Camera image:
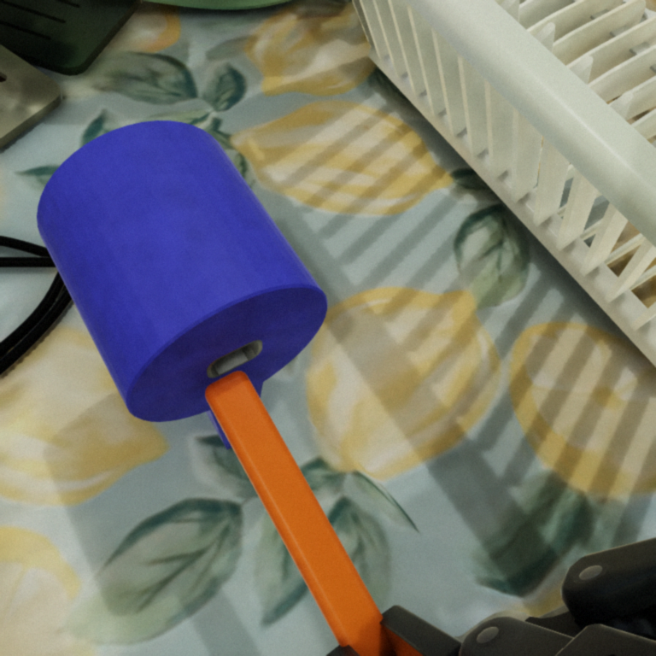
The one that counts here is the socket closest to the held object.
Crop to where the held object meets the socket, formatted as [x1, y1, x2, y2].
[80, 280, 320, 520]
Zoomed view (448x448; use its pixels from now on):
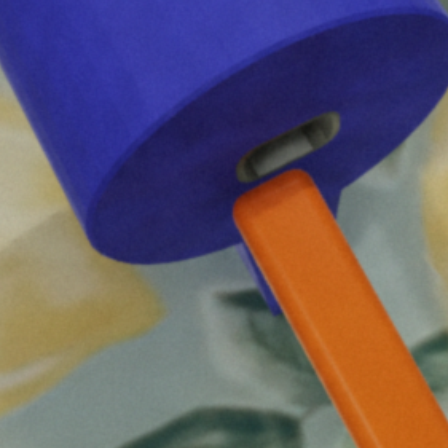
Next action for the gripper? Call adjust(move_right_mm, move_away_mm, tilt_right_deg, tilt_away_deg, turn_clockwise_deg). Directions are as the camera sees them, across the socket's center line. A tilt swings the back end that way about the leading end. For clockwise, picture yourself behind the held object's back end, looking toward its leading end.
adjust(5.1, 0.8, 2, -9, 0)
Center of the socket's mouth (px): x=289, y=147
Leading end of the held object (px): x=264, y=184
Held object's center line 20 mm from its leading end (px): x=340, y=321
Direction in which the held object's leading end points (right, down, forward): [-0.51, -0.84, 0.18]
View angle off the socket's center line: 68.2°
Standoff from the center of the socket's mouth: 3.0 mm
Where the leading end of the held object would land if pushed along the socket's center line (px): x=253, y=165
